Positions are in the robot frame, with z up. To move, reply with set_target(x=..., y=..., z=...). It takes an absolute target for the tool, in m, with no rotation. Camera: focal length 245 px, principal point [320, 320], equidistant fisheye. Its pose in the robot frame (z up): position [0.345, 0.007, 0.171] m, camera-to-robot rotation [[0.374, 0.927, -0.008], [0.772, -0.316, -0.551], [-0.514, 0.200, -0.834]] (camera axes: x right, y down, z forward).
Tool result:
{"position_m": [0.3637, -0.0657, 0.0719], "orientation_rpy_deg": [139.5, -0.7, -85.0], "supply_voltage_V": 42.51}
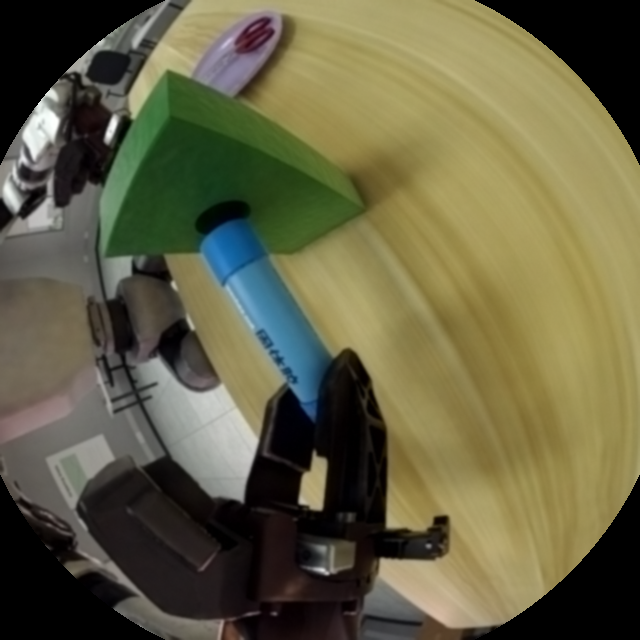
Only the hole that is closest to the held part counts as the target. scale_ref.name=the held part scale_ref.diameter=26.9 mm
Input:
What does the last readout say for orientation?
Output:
[139.5, -0.7, -85.0]
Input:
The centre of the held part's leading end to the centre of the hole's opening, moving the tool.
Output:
set_target(x=0.3562, y=-0.0619, z=0.0728)
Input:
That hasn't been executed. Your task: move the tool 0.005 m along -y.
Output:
set_target(x=0.3637, y=-0.0707, z=0.0719)
